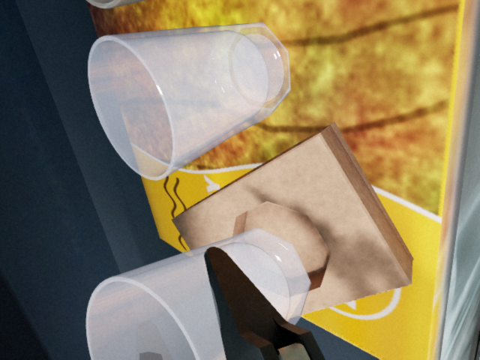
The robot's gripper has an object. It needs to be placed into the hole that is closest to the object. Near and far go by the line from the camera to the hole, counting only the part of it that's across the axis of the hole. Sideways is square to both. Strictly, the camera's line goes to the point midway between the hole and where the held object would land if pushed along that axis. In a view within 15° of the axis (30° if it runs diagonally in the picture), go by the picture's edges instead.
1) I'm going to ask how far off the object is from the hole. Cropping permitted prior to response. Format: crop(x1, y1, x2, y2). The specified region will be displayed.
crop(130, 110, 380, 360)
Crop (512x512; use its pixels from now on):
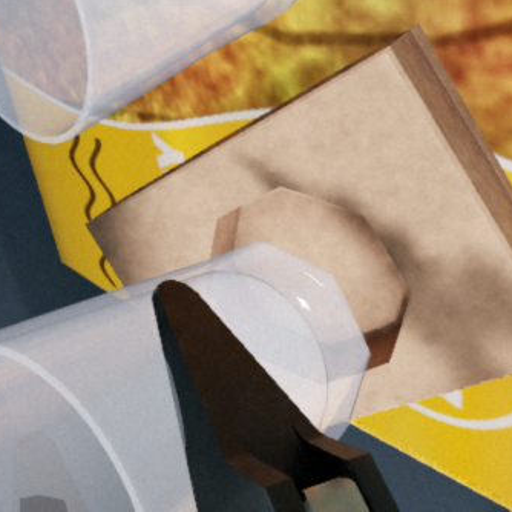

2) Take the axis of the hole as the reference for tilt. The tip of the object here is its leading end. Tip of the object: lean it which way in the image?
Left

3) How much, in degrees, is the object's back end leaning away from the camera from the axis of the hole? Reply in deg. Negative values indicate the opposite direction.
-2.2

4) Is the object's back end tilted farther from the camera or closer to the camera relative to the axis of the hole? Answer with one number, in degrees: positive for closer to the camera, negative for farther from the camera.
2.2

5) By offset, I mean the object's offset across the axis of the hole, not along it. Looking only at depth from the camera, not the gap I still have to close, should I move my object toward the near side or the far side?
Toward the near side.

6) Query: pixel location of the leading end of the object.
(281, 336)

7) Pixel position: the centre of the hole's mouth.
(301, 289)

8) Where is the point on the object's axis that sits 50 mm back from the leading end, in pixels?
(118, 452)

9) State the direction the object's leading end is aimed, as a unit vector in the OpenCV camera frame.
[0.57, -0.15, 0.80]

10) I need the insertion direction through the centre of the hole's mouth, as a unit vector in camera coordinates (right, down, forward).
[0.43, -0.31, 0.85]

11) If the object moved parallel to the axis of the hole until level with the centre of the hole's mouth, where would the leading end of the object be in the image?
(290, 322)
